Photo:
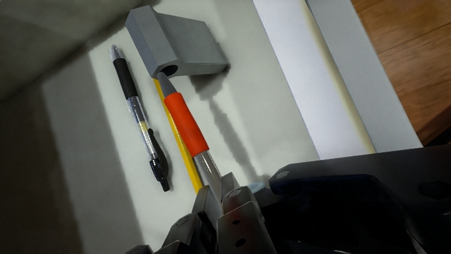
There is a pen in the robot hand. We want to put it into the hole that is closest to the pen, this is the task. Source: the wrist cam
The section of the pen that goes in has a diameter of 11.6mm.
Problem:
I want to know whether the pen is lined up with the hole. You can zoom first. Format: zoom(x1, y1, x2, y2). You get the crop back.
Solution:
zoom(100, 40, 200, 140)
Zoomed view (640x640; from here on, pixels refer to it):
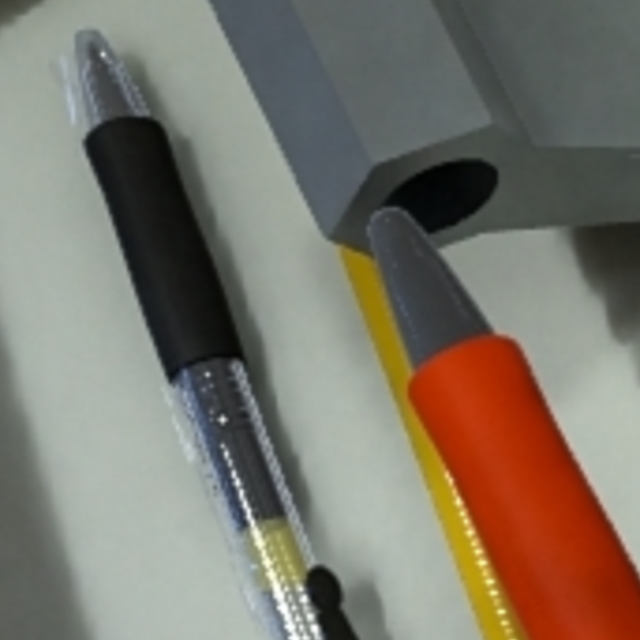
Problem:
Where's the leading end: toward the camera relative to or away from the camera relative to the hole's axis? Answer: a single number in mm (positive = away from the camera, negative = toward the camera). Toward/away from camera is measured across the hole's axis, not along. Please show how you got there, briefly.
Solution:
Leading end at (386, 218), hole at (439, 199)
Gap along the axis ≈ 0.8 mm
Pushed straight in, it lands at (382, 211)
Its miss has a component of 12.4 px toward the camera
Scale that way ≈ 5.05 px/mm
Offset = 12.4 / 5.05 = 2.5 mm
Answer: -2.5
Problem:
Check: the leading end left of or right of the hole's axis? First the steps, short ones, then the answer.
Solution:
Leading end at (386, 218), hole at (439, 199)
Gap along the axis ≈ 0.8 mm
Pushed straight in, it lands at (382, 211)
Its miss has a component of 56.1 px left
Scale that way ≈ 10.33 px/mm
Offset = 56.1 / 10.33 = 5.4 mm
Answer: left
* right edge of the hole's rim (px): (498, 172)
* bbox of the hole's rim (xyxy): [378, 158, 498, 237]
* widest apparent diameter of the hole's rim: 130 px
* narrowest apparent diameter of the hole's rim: 63 px
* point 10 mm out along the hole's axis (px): (482, 284)
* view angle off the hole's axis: 62°
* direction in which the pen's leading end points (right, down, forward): [-0.47, -0.86, 0.19]
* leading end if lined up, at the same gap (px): (442, 205)
